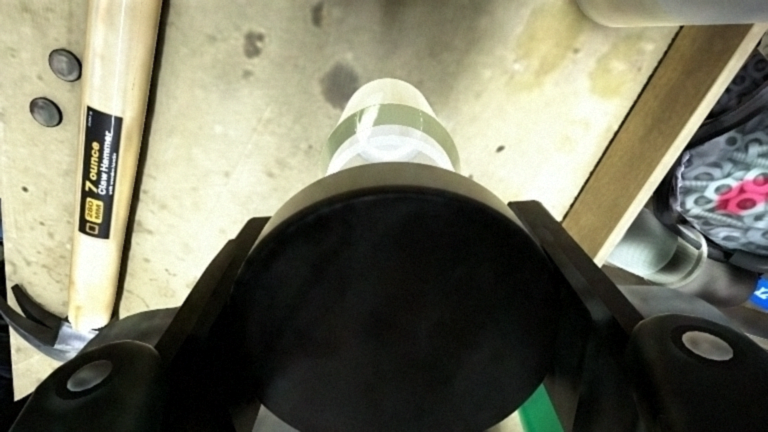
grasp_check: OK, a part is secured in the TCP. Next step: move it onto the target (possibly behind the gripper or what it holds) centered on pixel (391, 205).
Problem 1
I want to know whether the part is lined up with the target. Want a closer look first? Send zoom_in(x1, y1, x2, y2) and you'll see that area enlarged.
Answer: zoom_in(180, 12, 600, 432)
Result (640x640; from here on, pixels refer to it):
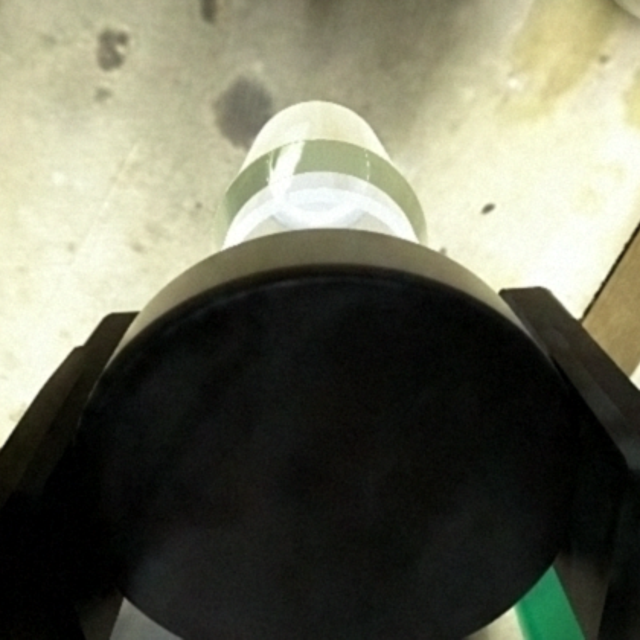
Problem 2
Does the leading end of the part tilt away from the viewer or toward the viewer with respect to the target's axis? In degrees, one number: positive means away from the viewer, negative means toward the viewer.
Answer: 2
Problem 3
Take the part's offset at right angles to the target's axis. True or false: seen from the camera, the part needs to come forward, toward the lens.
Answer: False
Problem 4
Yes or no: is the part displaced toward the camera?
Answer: Yes
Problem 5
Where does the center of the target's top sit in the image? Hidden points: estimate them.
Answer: (321, 295)
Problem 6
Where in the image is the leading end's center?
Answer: (324, 437)
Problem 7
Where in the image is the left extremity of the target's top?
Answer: (212, 299)
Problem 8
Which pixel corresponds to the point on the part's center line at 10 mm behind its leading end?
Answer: (328, 500)
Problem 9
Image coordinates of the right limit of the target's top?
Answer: (431, 290)
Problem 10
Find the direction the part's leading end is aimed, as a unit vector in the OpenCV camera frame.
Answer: [-0.01, -0.41, 0.91]
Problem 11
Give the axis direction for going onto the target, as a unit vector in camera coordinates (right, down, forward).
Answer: [0.00, -0.44, 0.90]
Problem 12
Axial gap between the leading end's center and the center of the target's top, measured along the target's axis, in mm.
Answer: 44.9 mm
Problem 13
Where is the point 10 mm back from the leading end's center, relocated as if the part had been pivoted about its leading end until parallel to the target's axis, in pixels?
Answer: (327, 502)
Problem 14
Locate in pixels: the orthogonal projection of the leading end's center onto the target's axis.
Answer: (328, 456)
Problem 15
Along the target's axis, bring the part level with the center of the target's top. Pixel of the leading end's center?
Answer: (319, 281)
